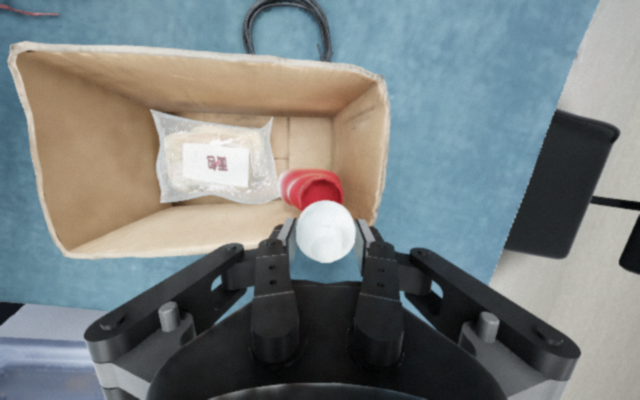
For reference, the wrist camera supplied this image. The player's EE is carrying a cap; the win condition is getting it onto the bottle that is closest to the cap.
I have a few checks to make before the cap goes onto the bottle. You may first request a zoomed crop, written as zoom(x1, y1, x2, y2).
zoom(260, 170, 390, 300)
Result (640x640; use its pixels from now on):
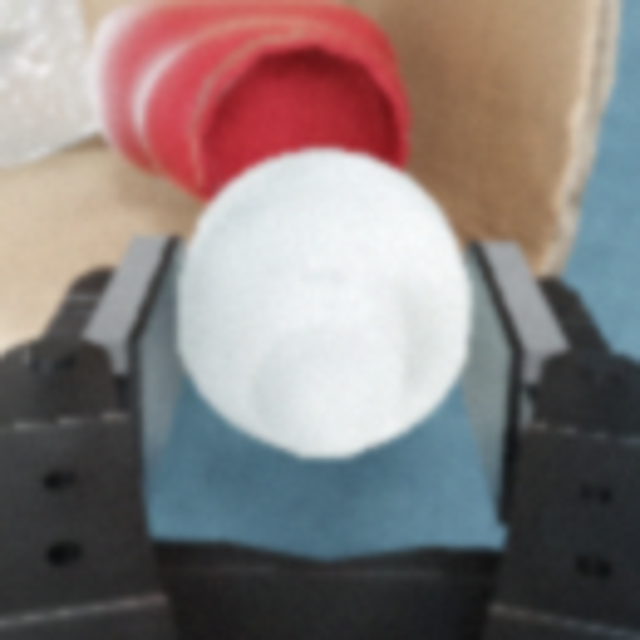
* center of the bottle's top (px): (303, 146)
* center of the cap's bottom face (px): (323, 281)
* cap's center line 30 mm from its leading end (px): (323, 371)
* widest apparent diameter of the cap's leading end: 274 px
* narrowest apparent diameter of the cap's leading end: 255 px
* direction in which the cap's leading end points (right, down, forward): [0.02, -0.25, 0.97]
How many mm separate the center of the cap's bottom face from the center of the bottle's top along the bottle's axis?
Can't tell exactly when looking along the axis: probably 1 to 19 mm. A side view would help.
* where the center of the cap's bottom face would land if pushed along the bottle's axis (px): (305, 252)
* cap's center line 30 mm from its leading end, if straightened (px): (368, 353)
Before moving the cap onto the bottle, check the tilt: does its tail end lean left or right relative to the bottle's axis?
left
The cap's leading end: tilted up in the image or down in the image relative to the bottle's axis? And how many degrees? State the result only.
up, 4°
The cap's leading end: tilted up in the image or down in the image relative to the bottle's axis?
up
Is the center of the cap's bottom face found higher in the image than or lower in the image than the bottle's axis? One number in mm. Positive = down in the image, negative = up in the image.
17.9
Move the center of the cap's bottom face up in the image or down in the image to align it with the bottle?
up
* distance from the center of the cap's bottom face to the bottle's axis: 17.9 mm
